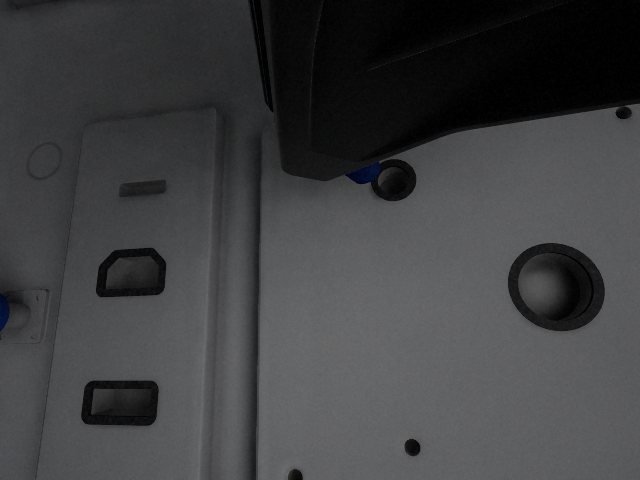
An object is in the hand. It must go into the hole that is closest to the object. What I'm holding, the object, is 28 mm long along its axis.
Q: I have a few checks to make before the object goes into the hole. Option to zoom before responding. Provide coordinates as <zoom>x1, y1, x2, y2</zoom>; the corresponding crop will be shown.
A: <zoom>310, 120, 450, 260</zoom>
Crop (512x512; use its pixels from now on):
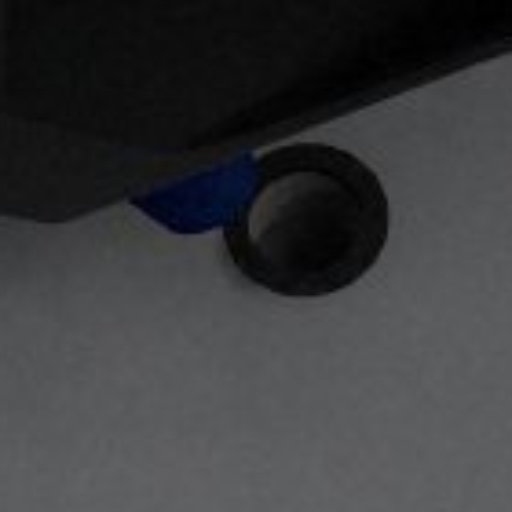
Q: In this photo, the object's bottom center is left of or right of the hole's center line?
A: Left
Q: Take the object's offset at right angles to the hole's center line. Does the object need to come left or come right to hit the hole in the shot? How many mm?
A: Right, 7 mm
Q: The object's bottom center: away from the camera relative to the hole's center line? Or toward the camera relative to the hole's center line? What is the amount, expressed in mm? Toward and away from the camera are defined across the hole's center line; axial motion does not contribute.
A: 2 mm toward
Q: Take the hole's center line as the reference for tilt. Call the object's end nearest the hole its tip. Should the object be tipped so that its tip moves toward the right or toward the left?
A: Its tip should move toward the left.
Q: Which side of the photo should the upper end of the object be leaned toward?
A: The right.
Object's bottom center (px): (200, 180)
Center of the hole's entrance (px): (304, 218)
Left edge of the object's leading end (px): (145, 191)
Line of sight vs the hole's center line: 22°
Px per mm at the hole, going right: 13.1
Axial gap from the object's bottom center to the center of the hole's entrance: 13 mm
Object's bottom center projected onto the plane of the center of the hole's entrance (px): (211, 246)
